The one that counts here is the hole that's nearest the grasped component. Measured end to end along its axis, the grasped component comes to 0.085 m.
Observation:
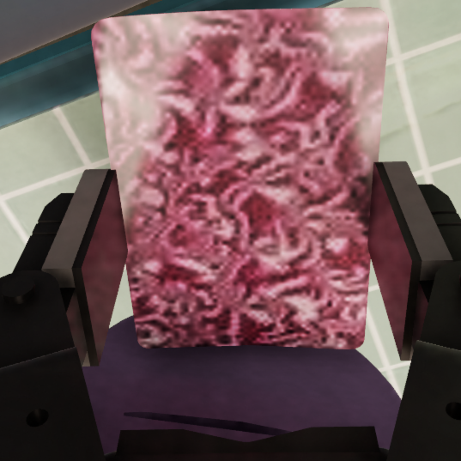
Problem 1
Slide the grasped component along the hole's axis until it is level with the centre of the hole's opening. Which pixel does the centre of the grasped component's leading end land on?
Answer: [242, 379]
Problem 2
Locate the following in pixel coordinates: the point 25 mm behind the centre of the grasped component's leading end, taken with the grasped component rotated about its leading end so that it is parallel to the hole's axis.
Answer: [269, 269]
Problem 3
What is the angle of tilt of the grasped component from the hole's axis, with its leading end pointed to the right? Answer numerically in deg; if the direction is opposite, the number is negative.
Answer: 11.3
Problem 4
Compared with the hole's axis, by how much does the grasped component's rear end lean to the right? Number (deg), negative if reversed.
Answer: -11.3
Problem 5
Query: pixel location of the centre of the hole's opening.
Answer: [241, 426]
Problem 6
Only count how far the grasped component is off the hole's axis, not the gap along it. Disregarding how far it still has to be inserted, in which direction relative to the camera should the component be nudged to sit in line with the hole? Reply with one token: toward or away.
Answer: toward
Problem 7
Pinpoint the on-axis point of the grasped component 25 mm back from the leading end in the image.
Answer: [247, 267]
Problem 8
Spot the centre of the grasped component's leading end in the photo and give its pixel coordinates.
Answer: [250, 347]
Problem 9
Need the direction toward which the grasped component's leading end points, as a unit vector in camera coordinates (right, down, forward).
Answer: [0.04, 0.87, 0.49]
